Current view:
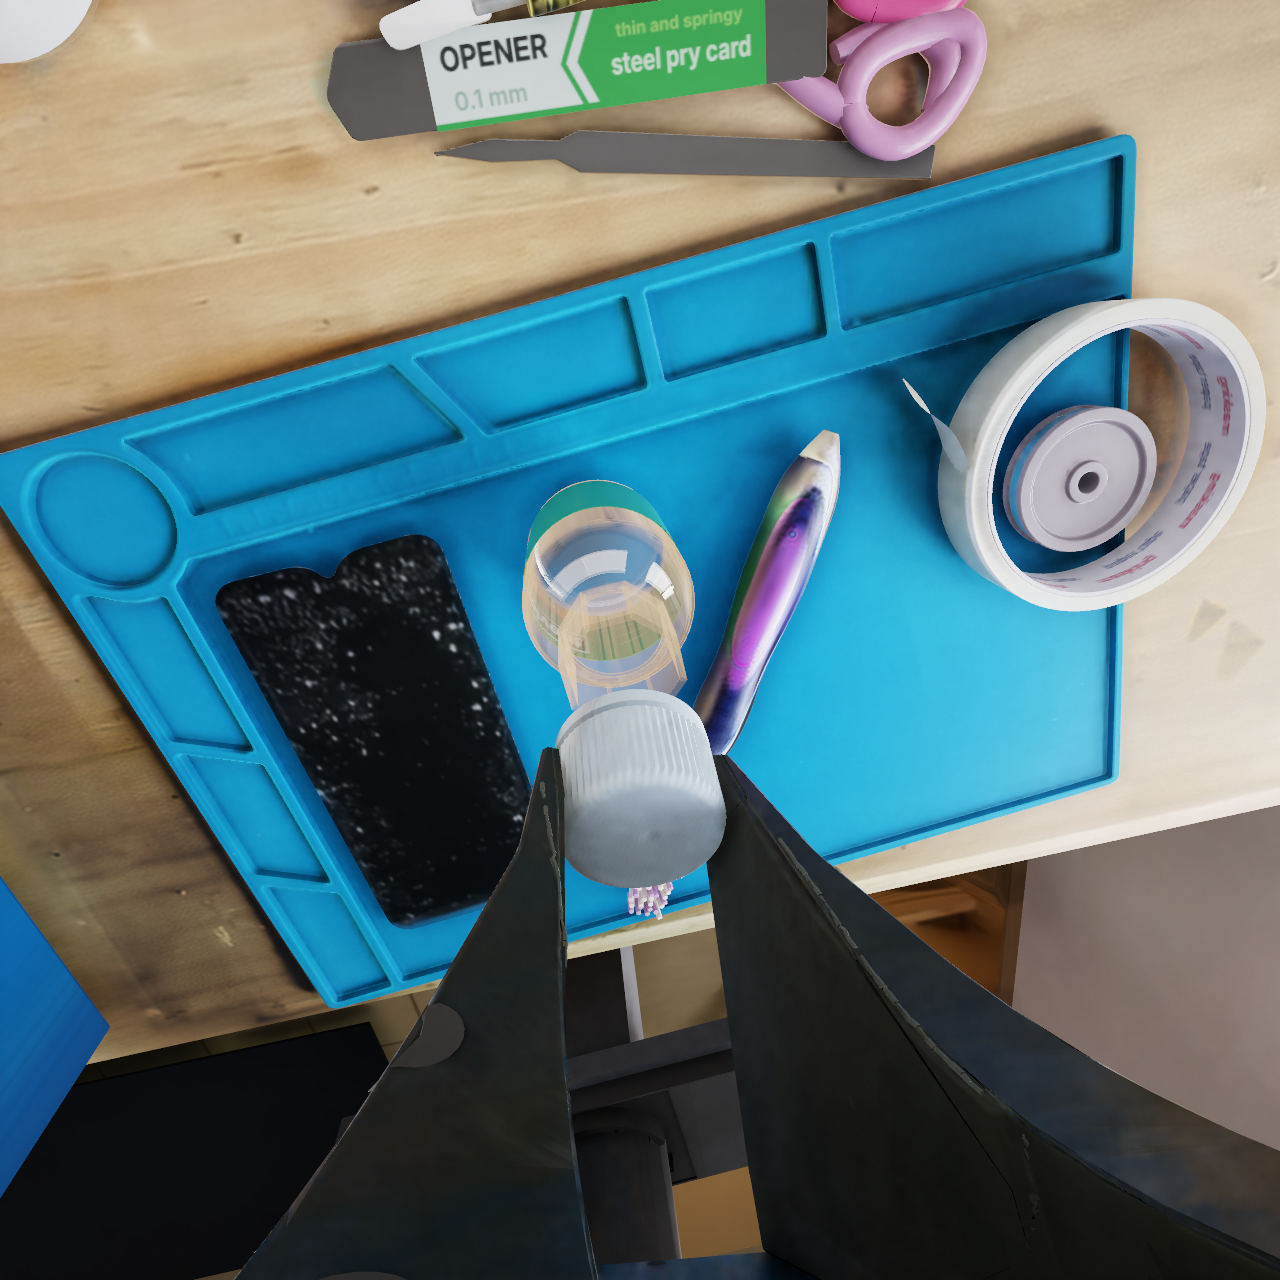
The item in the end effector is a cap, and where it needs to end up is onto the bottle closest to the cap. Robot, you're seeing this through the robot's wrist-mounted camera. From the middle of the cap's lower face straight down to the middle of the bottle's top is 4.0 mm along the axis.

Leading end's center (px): [631, 748]
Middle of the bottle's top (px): [623, 673]
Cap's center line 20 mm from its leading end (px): [641, 823]
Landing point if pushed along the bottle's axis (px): [629, 738]
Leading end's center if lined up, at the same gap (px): [625, 682]

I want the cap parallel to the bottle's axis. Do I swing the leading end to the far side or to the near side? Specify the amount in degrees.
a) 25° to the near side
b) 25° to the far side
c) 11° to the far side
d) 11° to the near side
c

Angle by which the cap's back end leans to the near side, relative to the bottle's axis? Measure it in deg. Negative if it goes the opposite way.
-11

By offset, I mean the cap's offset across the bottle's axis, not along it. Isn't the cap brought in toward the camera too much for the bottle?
No

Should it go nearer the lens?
Yes
